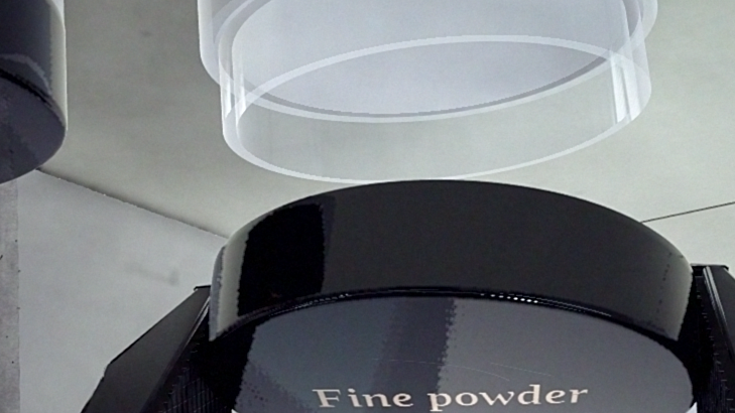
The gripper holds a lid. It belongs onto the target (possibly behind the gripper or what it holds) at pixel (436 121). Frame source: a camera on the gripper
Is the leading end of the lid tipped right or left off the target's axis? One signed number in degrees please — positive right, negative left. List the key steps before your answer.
Leading end at [452, 295]
10 mm back along its center line: [449, 381]
If it were straight, that would be at [461, 386]
The difference has a component of 11.6 px left
At about 9.37 px/mm, that's 11.6 / 9.37 = 1.2 mm
Its rear end leans asin(1.2 / 10) = 7° that way, so its leading end points right
=> 7

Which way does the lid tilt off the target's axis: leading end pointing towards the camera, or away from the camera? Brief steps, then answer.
If it were straight, the lid would be seen about 79° from end-on
It's seen about 66° from end-on
Its rear end leans 79 - 66 = 13° towards the camera, so its leading end points away from the camera
=> away
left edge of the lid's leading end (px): [219, 292]
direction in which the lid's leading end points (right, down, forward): [0.05, -0.89, 0.46]
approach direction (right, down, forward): [-0.09, -0.97, 0.24]
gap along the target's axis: 19.8 mm
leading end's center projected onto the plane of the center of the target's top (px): [434, 125]
